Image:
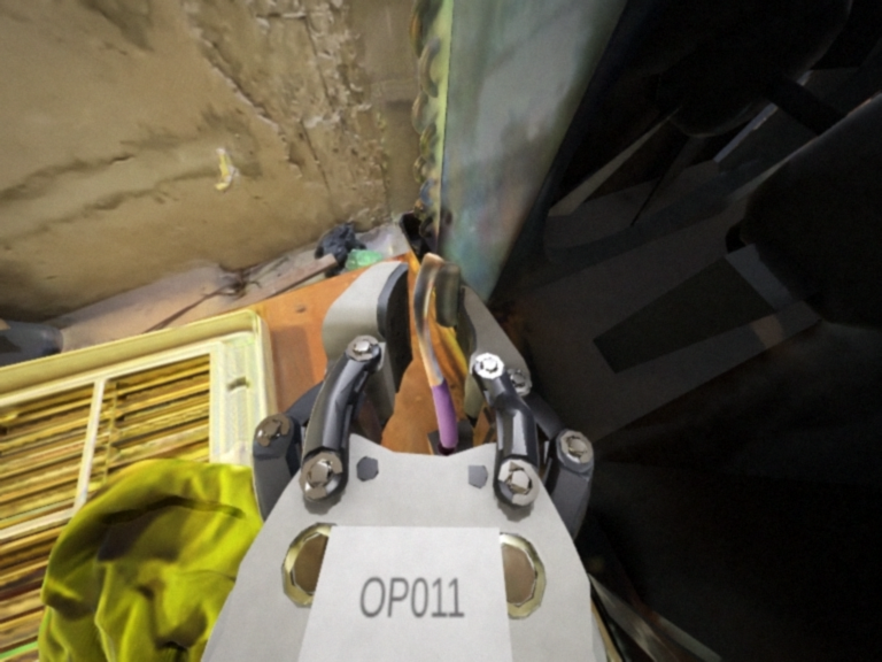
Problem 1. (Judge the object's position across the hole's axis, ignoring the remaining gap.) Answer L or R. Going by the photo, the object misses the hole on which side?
R

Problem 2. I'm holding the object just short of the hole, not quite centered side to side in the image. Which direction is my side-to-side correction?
Leftward.

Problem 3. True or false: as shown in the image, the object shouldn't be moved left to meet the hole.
False

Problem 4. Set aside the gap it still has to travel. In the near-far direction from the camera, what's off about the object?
It's too far from the camera.

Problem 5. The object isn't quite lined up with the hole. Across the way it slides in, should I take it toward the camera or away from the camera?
toward
